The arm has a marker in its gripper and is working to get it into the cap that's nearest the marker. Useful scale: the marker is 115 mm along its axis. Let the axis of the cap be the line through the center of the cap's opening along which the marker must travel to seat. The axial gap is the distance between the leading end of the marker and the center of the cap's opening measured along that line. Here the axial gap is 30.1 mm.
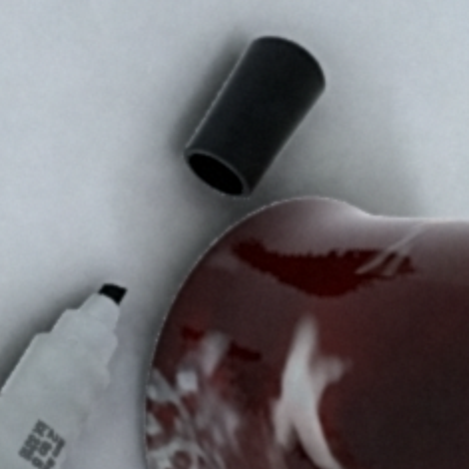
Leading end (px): (119, 284)
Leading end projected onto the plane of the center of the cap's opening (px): (197, 171)
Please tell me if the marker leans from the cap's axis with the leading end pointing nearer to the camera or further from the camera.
Further
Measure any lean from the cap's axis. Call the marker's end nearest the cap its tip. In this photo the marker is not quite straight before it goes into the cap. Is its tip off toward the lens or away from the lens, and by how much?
Away from the lens, 15°
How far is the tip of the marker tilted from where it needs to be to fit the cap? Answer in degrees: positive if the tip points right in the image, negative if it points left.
-4°
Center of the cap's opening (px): (216, 173)
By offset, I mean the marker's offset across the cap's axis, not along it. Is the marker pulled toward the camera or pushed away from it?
pushed
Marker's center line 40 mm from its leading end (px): (20, 450)
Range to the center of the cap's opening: 17.2 cm
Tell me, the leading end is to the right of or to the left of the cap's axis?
Left
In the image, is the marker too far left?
Yes
